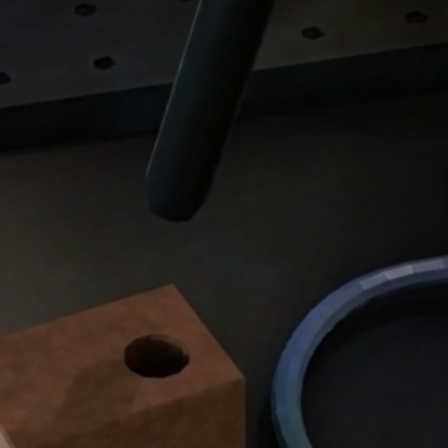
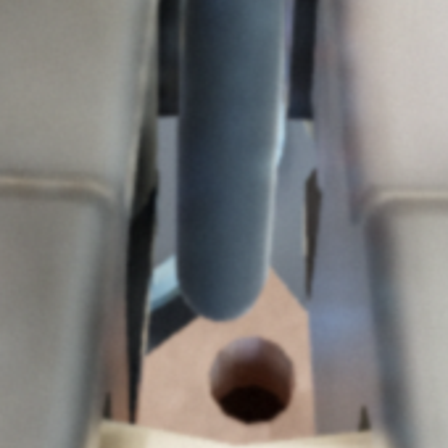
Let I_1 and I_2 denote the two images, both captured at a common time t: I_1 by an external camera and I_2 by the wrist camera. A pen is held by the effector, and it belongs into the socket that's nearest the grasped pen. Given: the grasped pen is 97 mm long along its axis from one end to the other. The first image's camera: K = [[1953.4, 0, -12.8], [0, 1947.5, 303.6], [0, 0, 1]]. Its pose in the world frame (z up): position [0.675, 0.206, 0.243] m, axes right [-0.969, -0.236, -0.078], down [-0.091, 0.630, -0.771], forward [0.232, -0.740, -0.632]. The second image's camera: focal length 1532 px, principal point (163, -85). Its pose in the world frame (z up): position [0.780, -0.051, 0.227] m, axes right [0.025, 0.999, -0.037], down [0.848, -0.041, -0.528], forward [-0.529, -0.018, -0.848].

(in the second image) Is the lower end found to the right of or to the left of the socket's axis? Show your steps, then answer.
Lower end at (220, 289), socket at (252, 379)
Gap along the axis ≈ 30.2 mm
Pushed straight in, it lands at (221, 361)
Its miss has a component of 30.7 px to the left
Scale that way ≈ 7.46 px/mm
Offset = 30.7 / 7.46 = 4.1 mm
Answer: left
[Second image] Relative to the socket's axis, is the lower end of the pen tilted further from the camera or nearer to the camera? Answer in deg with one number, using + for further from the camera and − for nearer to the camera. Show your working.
Lower end at (220, 289)
30 mm back along its center line: (227, 126)
If it were straight, that would be at (219, 194)
The difference has a component of 73.1 px further from the camera
At about 9.06 px/mm, that's 73.1 / 9.06 = 8.1 mm
Its upper end leans asin(8.1 / 30) = 16° that way, so its lower end points nearer to the camera
Answer: -16
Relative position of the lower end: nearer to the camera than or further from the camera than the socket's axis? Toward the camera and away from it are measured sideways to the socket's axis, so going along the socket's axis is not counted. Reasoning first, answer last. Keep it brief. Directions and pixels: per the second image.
The second image: lower end at (220, 289), socket at (252, 379)
The first image: lower end at (171, 203), socket at (156, 355)
Let g be the gap along the axis, d the offset away from the second image's camera, and s the offset to the right in the second image
s ≈ -4.1 mm
In the second image it looks 9.9 mm out along the axis: 0.26 g + 0.96 d + 0.04 s = 9.9
In the first image it looks 25.0 mm out along the axis: 0.75 g - 0.17 d - 0.63 s = 25.0
Solving: g = 30.4 mm, d = 2.3 mm
Answer: further
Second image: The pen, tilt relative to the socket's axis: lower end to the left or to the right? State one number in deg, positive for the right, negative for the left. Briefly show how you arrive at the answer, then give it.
Lower end at (220, 289)
30 mm back along its center line: (227, 126)
If it were straight, that would be at (219, 194)
The difference has a component of 6.5 px to the right
At about 9.71 px/mm, that's 6.5 / 9.71 = 0.7 mm
Its upper end leans asin(0.7 / 30) = 1° that way, so its lower end points to the left
Answer: -1
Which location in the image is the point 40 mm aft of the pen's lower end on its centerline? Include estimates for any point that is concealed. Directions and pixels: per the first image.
(235, 10)
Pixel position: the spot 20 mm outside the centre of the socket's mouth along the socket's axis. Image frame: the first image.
(153, 265)
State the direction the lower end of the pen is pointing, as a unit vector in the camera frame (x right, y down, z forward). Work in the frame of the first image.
[-0.17, 0.69, 0.70]
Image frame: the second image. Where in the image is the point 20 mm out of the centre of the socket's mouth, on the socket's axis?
(254, 335)
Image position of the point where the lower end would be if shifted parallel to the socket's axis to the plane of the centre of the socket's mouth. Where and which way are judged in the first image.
(174, 342)
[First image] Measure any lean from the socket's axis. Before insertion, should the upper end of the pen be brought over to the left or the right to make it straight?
left
